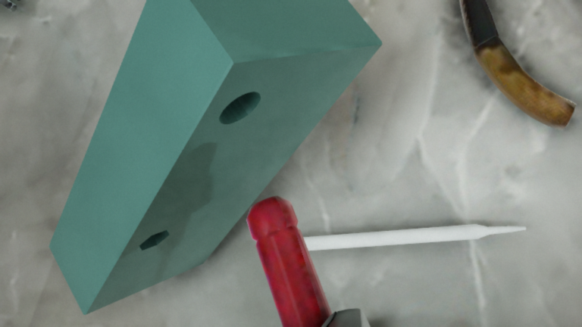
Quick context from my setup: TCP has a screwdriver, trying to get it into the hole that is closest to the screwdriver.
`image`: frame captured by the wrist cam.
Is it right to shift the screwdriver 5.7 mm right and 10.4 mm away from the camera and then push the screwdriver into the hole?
No. Tilt the screwdriver's tail end 13 deg right and 2 deg towards the camera, pivoting on its leading end. Then make that move, and slide it straight in.
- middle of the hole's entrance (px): (240, 108)
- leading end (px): (264, 199)
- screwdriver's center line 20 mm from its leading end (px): (306, 314)
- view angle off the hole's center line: 65 deg
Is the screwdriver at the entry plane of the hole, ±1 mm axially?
no
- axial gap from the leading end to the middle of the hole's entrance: 21.3 mm
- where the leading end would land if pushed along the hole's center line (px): (202, 105)
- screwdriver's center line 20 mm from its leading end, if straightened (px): (331, 300)
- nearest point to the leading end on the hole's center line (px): (299, 193)
